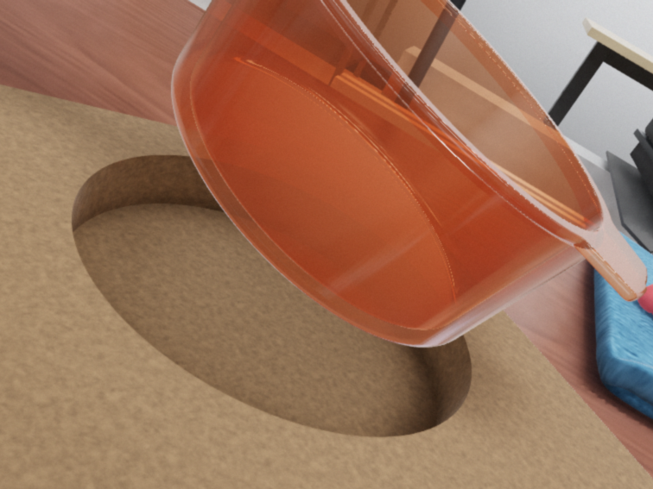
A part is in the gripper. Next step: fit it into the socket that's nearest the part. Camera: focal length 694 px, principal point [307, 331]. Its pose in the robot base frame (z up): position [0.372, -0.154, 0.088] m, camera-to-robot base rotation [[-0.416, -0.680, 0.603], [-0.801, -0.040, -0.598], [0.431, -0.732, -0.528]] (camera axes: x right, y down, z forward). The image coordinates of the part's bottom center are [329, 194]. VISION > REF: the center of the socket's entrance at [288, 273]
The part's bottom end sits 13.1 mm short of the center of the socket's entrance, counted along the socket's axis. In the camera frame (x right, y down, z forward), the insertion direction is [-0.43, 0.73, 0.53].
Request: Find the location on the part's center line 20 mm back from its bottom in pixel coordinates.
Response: [395, 128]
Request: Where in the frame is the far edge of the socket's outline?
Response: [326, 202]
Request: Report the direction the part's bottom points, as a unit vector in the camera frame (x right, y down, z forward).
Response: [-0.64, 0.55, 0.54]
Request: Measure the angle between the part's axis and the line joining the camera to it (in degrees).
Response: 67
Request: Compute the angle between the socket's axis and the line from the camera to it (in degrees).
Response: 62
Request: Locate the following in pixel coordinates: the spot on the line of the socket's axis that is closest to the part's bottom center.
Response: [316, 221]
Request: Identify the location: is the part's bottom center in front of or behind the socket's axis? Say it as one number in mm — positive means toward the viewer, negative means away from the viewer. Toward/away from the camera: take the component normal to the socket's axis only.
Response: -16
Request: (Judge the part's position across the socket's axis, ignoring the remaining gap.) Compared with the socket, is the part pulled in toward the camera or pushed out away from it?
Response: Pushed out
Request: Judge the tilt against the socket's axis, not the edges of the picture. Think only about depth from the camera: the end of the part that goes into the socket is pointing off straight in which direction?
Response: Away from the camera
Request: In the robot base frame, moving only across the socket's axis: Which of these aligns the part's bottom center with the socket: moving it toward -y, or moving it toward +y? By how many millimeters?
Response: 10 mm +y
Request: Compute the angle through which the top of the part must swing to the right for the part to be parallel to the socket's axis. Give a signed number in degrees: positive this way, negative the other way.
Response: -15
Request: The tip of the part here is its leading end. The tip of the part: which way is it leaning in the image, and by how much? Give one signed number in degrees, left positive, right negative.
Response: 15°
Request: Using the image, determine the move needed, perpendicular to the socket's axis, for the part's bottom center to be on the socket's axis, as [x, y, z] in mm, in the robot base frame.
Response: [-12.6, 10.3, 0.0]
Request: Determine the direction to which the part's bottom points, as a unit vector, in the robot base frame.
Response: [0.21, 0.17, -0.96]
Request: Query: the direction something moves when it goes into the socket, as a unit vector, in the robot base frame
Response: [0.00, 0.00, -1.00]
